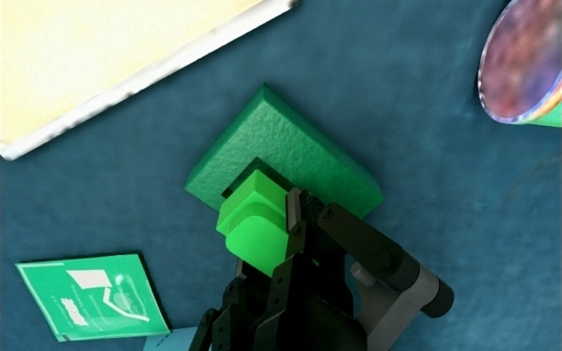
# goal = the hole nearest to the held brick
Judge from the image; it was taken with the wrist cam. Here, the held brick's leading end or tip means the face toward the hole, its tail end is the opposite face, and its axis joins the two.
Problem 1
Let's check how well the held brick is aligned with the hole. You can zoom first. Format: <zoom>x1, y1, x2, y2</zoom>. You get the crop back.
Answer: <zoom>150, 80, 370, 300</zoom>
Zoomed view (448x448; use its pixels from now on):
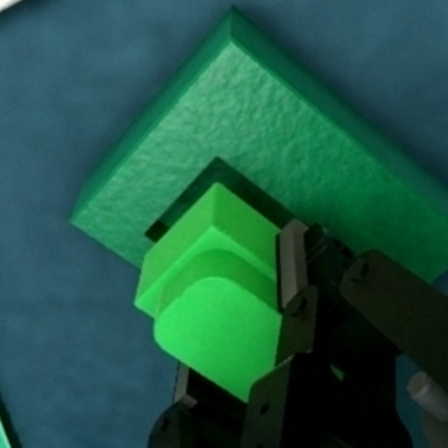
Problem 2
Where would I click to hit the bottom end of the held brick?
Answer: (266, 281)
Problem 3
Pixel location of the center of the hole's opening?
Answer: (264, 257)
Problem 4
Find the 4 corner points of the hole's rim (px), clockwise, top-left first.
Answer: (216, 155), (381, 280), (305, 346), (143, 234)
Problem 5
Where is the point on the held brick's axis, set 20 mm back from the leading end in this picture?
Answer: (266, 326)
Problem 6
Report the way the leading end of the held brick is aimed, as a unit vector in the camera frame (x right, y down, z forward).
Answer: [-0.01, -0.49, 0.87]
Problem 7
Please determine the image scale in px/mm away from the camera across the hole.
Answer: 2.7
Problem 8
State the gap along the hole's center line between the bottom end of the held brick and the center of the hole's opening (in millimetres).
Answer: 17 mm
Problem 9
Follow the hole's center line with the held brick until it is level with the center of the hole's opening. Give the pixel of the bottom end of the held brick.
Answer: (265, 250)
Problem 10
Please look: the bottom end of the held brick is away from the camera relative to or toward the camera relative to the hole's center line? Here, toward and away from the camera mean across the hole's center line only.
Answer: Toward
